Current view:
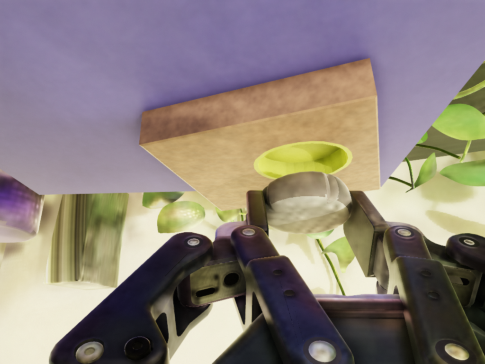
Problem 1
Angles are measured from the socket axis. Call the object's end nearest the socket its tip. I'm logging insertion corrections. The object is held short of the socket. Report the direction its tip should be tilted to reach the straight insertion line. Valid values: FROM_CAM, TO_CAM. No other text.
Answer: TO_CAM
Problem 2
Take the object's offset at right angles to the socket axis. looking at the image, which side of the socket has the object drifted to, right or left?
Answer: left
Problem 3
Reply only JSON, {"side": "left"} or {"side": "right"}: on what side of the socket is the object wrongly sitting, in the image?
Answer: {"side": "left"}
